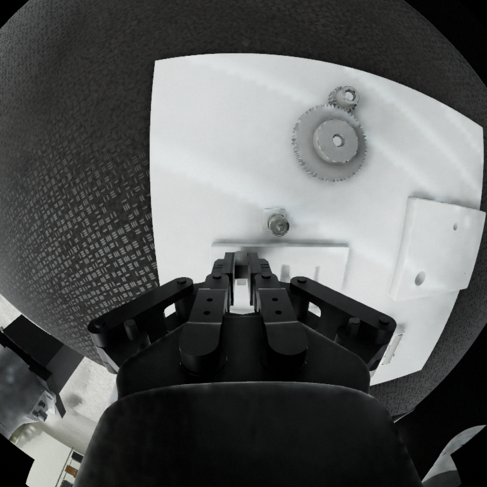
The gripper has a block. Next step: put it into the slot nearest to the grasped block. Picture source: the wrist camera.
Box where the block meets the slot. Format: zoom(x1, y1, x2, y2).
zoom(180, 200, 280, 300)
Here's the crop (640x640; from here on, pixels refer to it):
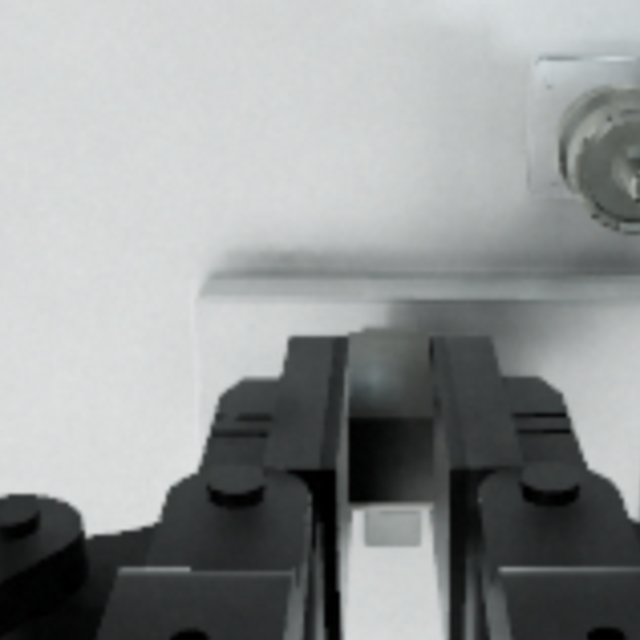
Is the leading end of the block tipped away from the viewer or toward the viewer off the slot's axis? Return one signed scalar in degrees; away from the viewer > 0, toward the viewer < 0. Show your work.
If it were straight, the block would be seen about 22° from end-on
It's seen about 15° from end-on
Its back end leans 22 - 15 = 7° toward the viewer, so its leading end points away from the viewer
=> 7
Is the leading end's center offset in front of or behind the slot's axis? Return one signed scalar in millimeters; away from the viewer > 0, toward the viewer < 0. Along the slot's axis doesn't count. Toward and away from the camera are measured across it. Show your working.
Leading end at (390, 399), slot at (393, 480)
Gap along the axis ≈ 2.5 mm
Pushed straight in, it lands at (390, 391)
Its miss has a component of 88.8 px toward the viewer
Scale that way ≈ 7.21 px/mm
Offset = 88.8 / 7.21 = 12.3 mm
=> -12.3
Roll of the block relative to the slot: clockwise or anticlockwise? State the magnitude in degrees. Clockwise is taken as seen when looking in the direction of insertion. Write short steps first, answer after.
Across its leading end, its midline runs from (362, 399) to (417, 399)
Matched to the slot, that would run from (362, 398) to (417, 399)
So it's rolled about 1° anticlockwise
=> Anticlockwise, 1 degree
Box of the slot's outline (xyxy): [363, 410, 424, 547]
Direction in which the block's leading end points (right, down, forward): [-0.01, -0.18, 0.98]
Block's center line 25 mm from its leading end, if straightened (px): (390, 487)
